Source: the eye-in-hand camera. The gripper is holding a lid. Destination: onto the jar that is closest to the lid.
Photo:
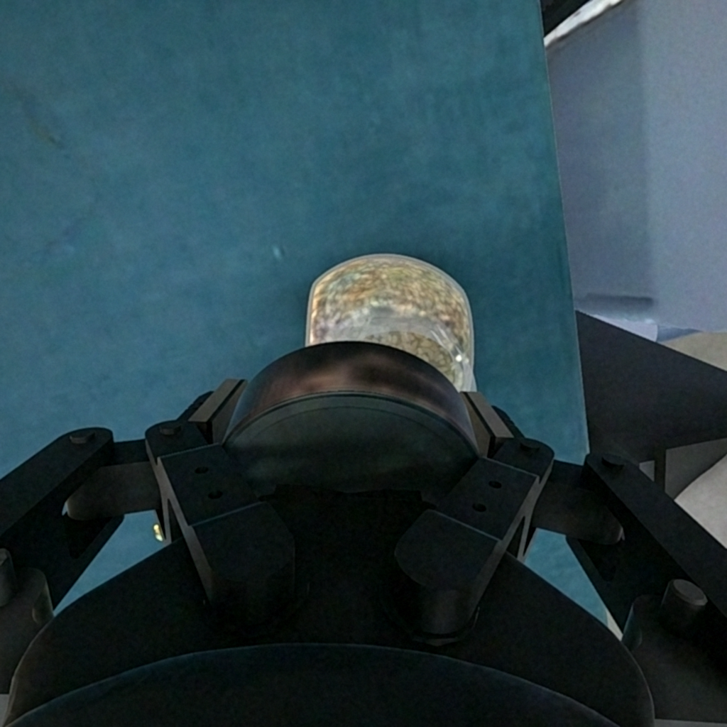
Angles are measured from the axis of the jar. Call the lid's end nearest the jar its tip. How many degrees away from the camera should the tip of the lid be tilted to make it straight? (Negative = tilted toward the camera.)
14°
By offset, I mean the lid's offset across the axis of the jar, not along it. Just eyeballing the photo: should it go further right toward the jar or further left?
It should go further right.
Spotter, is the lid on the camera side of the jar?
Yes
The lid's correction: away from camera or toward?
Away from the camera.
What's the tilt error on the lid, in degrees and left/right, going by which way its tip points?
3° right
